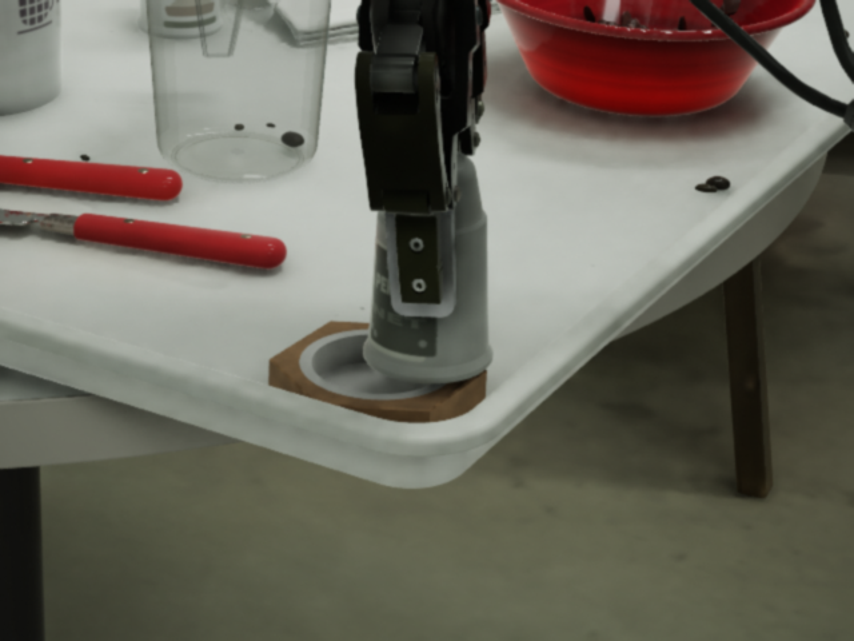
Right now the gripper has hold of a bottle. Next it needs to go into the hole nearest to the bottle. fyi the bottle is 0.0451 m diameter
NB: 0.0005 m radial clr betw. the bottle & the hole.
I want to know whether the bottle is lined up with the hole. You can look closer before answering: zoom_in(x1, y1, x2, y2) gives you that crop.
zoom_in(250, 170, 620, 540)
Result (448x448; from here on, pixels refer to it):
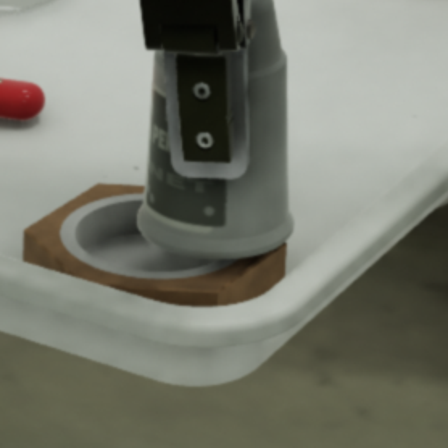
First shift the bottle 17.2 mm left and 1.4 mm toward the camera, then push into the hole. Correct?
Yes. It's already straight, so go ahead.
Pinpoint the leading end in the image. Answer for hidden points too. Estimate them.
x=215, y=225
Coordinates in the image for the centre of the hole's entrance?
x=155, y=234
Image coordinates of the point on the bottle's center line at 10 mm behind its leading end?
x=216, y=194
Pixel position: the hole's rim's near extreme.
x=152, y=271
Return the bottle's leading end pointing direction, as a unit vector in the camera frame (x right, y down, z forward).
[-0.03, 0.91, 0.41]
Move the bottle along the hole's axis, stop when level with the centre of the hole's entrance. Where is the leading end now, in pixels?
x=215, y=235
